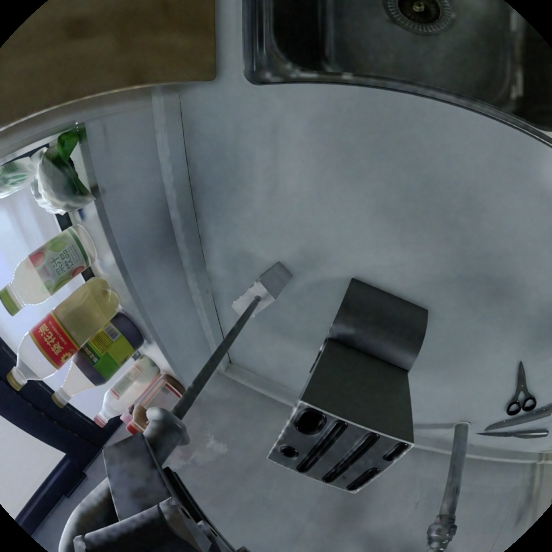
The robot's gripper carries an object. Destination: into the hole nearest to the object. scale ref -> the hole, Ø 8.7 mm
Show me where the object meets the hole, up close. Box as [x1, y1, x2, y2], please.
[210, 270, 310, 370]
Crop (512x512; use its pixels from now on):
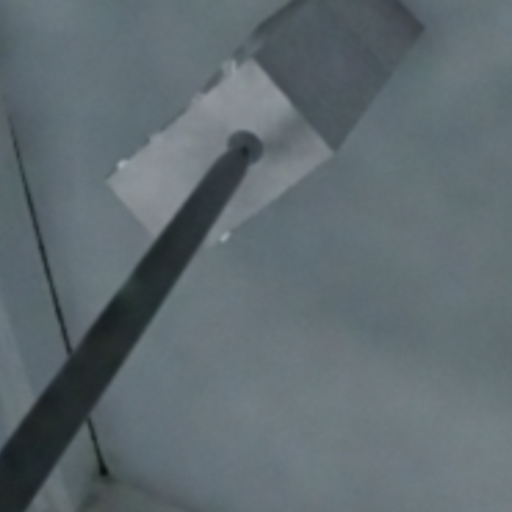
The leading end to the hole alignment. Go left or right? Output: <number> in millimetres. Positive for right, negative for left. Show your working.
Leading end at (243, 149), hole at (245, 147)
Gap along the axis ≈ 1.4 mm
Pushed straight in, it lands at (245, 147)
Its miss has a component of 0.6 px right
Scale that way ≈ 4.17 px/mm
Offset = 0.6 / 4.17 = 0.1 mm
Answer: -0.1
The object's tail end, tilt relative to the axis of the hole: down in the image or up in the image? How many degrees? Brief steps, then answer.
Leading end at (243, 149)
50 mm back along its center line: (171, 253)
If it were straight, that would be at (158, 243)
The difference has a component of 9.0 px down in the image
At about 4.64 px/mm, that's 9.0 / 4.64 = 1.9 mm
Its tail end leans asin(1.9 / 50) = 2° that way, so its leading end points up in the image
Answer: down, 2°
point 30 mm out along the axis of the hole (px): (197, 199)
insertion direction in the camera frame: [0.26, -0.28, 0.92]
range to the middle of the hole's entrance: 28.9 cm
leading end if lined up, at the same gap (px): (243, 150)
